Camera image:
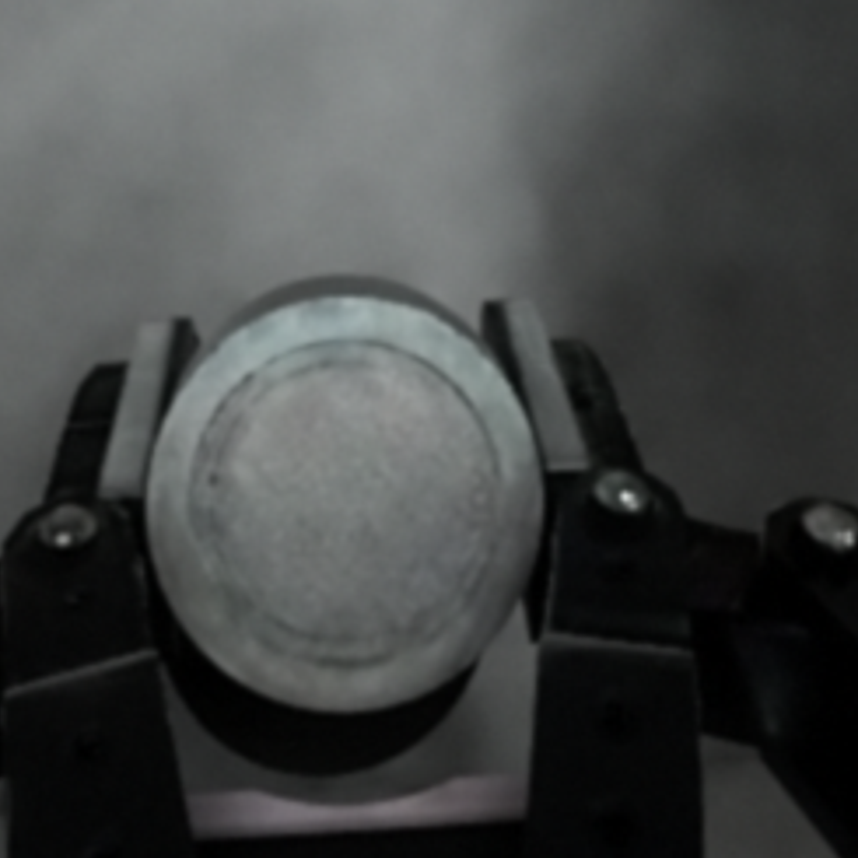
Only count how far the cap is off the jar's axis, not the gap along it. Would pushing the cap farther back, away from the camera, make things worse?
No
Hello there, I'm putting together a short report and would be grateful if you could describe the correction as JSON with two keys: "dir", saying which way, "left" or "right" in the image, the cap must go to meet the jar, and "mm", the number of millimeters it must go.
{"dir": "left", "mm": 3.3}
